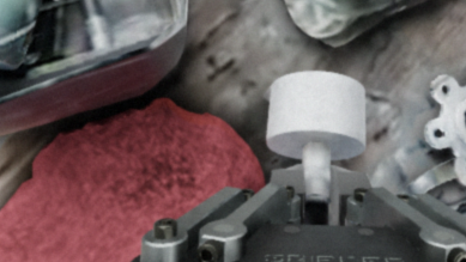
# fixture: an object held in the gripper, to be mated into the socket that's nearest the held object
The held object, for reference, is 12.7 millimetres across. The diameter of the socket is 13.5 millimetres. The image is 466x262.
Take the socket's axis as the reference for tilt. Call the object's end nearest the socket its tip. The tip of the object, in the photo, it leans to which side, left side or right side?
left

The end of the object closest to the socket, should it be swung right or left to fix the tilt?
It should be swung right.
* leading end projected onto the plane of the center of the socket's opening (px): (316, 144)
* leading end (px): (316, 147)
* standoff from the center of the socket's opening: 1.5 mm
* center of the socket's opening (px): (315, 147)
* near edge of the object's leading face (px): (316, 139)

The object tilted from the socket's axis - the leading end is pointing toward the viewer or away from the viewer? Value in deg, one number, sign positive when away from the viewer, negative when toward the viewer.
+16

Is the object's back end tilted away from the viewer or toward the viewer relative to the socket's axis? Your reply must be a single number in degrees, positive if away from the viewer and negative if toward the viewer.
-16
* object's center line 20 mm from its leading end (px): (316, 186)

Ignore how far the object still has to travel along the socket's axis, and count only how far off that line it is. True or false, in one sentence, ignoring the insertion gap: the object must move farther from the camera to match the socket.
True, it must move farther from the camera.

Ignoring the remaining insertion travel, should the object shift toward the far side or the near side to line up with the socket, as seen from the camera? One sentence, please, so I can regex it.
It should shift toward the far side.

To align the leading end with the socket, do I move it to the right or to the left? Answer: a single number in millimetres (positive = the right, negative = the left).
-0.4
